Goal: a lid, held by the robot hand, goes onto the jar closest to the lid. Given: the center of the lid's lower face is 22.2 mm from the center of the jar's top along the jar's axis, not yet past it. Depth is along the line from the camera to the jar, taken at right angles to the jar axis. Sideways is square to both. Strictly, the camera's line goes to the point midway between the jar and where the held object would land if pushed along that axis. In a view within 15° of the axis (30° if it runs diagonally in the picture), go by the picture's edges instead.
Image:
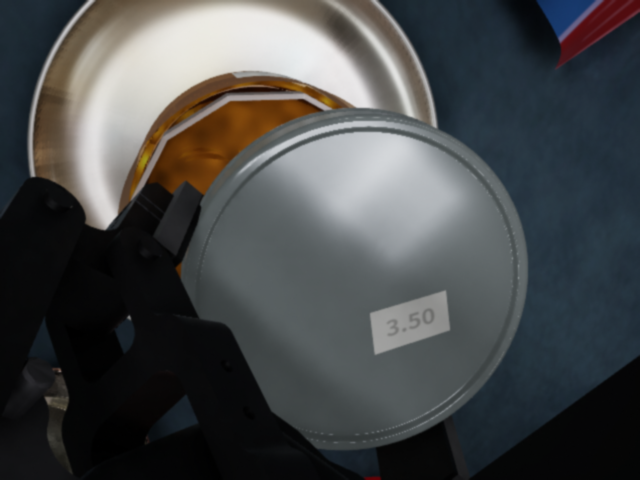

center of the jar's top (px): (271, 233)
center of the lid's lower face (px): (351, 276)
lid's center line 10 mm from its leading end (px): (360, 289)
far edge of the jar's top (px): (333, 343)
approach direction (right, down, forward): [-0.17, -0.27, 0.95]
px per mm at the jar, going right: 3.6
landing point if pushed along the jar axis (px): (334, 251)
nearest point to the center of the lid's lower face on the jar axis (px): (281, 257)
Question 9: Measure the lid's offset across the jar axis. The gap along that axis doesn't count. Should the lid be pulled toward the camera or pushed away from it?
pulled
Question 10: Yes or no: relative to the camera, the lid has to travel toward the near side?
Yes
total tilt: 1 degree
